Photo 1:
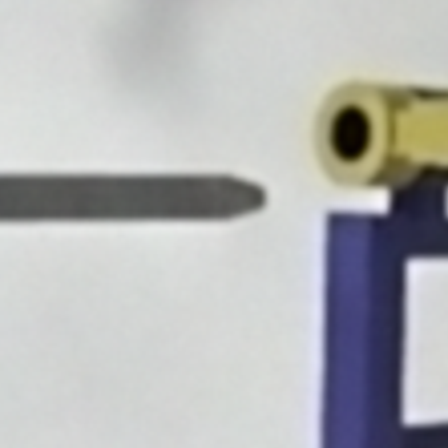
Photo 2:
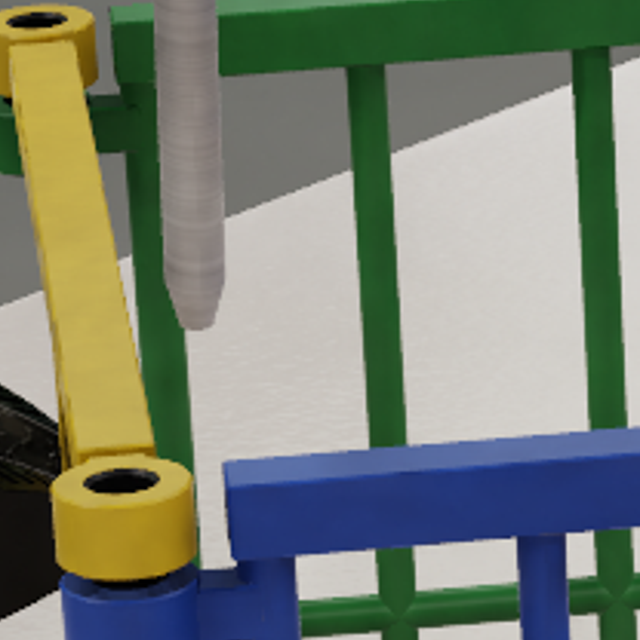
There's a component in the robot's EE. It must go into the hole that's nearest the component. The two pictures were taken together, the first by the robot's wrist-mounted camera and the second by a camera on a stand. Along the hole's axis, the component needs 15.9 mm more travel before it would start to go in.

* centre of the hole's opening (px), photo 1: (350, 133)
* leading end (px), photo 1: (260, 197)
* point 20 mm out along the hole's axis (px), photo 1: (238, 128)
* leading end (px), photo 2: (197, 322)
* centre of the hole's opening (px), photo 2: (121, 480)
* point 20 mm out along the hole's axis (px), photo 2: (107, 289)
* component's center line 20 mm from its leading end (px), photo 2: (190, 143)
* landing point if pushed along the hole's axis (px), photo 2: (207, 473)
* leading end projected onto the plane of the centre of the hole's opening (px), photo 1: (348, 199)
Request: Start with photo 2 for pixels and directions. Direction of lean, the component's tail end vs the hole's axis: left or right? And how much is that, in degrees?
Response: 1 degree right
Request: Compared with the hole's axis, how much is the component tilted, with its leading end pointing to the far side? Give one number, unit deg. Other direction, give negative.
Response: 11
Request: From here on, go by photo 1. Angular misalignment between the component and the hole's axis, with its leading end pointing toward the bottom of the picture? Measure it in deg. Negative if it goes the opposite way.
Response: -1
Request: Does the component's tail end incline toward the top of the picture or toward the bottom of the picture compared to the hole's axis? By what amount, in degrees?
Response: 1 degree down
